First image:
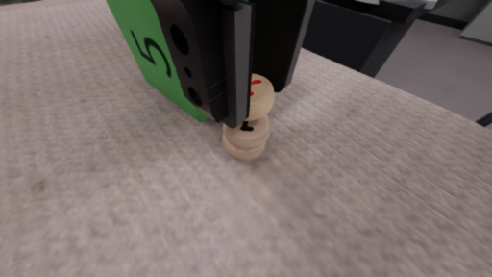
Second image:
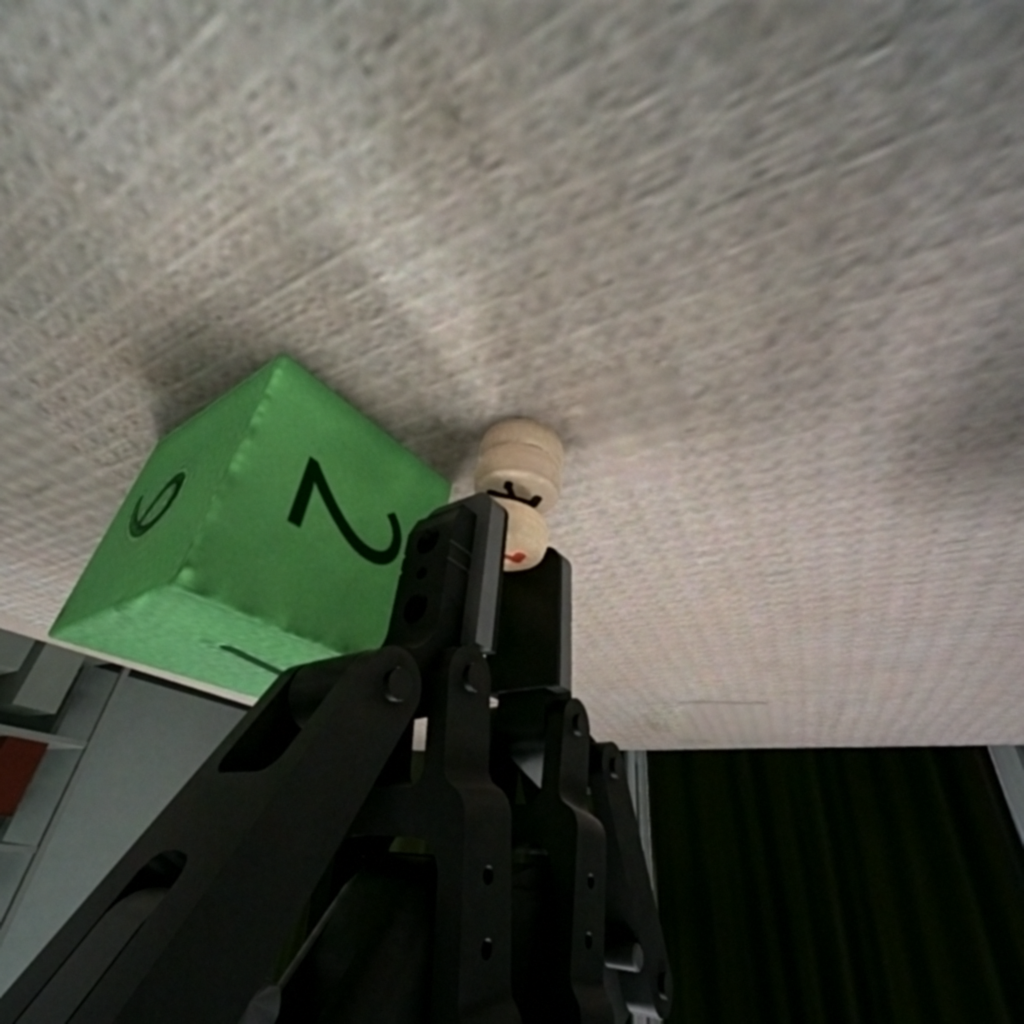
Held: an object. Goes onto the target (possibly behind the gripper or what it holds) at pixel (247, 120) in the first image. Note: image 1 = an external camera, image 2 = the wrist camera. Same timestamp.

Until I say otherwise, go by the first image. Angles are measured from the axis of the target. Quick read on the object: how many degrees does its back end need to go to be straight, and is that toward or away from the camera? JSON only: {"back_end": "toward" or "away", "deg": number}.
{"back_end": "toward", "deg": 2}
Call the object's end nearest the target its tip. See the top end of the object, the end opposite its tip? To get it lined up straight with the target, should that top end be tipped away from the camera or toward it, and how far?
Toward the camera, 2 degrees.
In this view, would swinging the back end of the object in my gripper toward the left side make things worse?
Yes
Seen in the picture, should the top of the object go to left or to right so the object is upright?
right
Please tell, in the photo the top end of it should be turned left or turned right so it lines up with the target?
right
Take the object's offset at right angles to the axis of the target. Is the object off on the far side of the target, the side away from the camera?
Yes
